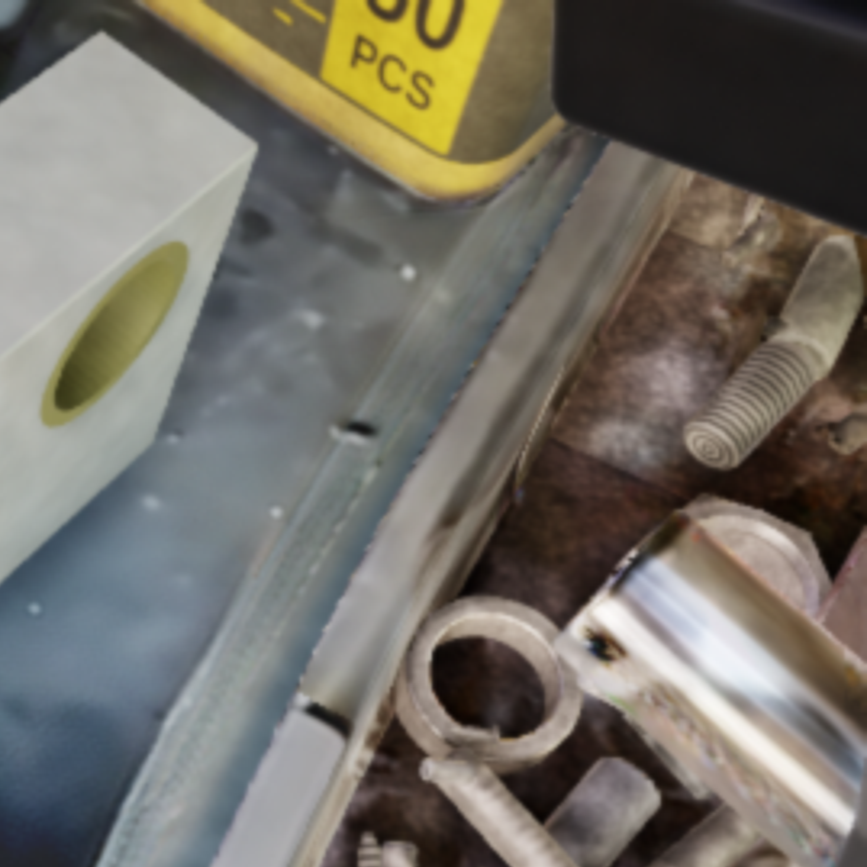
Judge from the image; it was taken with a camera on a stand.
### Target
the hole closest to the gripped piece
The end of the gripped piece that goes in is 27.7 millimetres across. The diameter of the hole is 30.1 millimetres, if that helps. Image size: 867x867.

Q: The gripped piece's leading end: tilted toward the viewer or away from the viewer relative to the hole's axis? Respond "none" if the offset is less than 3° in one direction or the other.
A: none
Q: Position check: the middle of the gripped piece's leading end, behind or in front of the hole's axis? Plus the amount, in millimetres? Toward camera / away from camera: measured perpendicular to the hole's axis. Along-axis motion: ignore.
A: 3.3 mm in front
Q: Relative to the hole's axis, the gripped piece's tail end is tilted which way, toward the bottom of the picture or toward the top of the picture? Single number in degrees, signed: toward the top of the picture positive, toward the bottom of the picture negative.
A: -3
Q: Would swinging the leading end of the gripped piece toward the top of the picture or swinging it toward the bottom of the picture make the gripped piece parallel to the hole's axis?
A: Down
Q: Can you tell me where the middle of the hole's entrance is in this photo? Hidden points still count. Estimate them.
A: (115, 336)
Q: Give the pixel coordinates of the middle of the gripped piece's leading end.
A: (613, 576)
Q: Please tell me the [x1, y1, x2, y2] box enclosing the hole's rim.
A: [54, 258, 175, 411]
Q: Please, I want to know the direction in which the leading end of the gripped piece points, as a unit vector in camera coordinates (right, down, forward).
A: [-0.72, -0.67, 0.20]
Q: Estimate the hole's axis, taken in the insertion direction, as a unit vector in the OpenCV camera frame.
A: [-0.75, -0.62, 0.22]
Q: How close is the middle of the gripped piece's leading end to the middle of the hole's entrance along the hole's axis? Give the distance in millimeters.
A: 84.4 mm
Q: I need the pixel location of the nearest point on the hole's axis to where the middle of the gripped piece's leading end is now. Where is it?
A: (539, 664)
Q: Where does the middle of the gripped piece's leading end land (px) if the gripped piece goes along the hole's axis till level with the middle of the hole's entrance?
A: (174, 247)
